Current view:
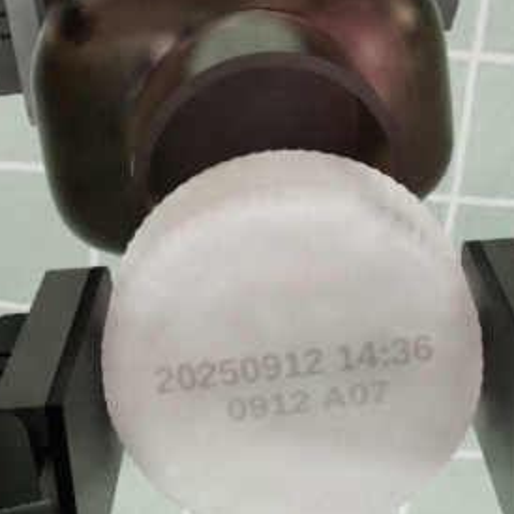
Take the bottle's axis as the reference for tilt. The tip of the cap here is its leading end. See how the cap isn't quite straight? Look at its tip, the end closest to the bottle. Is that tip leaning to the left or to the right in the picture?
Right

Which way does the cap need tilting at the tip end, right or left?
Left

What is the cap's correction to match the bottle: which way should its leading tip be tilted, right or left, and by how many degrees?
Left, 5 degrees

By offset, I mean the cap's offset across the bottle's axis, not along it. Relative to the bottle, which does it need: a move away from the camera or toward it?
toward

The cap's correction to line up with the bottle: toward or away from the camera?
Toward

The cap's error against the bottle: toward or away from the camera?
Away

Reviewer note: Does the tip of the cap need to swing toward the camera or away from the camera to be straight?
The tip needs to swing 2° toward the camera.

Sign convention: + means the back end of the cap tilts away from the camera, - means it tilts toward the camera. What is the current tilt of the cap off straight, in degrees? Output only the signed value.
-2

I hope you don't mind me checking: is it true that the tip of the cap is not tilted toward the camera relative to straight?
Yes
